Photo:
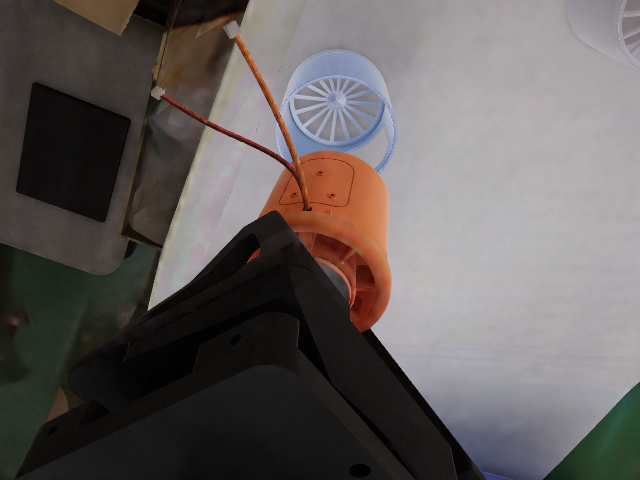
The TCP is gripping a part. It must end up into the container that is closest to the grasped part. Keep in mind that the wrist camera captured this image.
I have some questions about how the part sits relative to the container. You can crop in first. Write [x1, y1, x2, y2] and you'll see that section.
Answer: [220, 0, 520, 300]
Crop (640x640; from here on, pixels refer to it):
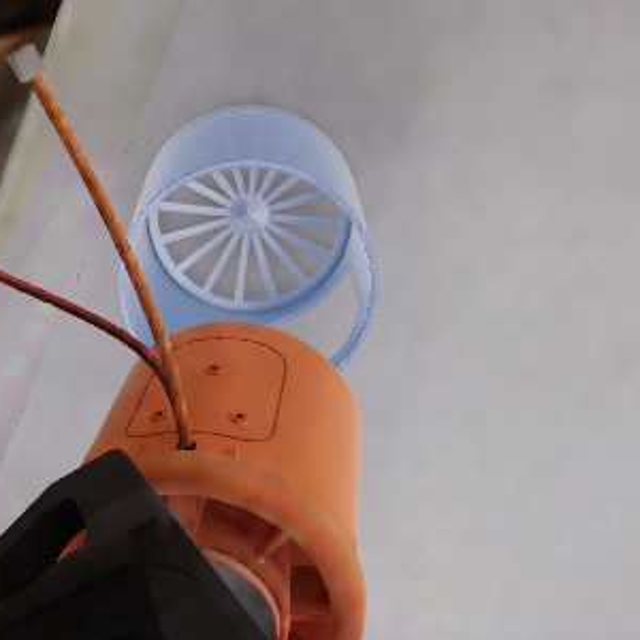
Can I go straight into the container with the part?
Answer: No. Tilt the part's rear end 7° right and 6° closer to the camera, pivoting on its leading end. Move the part 1.3 mm right and 17.7 mm closer to the camera. Then slide it straight in.
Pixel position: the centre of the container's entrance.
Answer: (247, 290)
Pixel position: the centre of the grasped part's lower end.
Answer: (238, 429)
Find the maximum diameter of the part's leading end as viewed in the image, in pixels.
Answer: 245 px
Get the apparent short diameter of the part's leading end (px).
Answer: 204 px
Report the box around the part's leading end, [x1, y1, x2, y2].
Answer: [118, 319, 361, 527]
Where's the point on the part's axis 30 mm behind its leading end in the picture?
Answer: (214, 518)
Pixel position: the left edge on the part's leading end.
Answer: (117, 418)
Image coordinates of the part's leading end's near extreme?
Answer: (238, 319)
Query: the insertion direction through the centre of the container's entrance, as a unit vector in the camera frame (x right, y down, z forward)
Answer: [0.03, -0.52, 0.85]
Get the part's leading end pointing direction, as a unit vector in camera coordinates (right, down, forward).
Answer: [0.16, -0.59, 0.79]
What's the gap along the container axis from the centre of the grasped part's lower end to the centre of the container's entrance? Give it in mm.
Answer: 30.6 mm
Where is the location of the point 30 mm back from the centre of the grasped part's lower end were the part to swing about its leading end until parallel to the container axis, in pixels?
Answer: (235, 506)
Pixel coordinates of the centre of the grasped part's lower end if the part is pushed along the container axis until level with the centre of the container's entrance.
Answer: (239, 366)
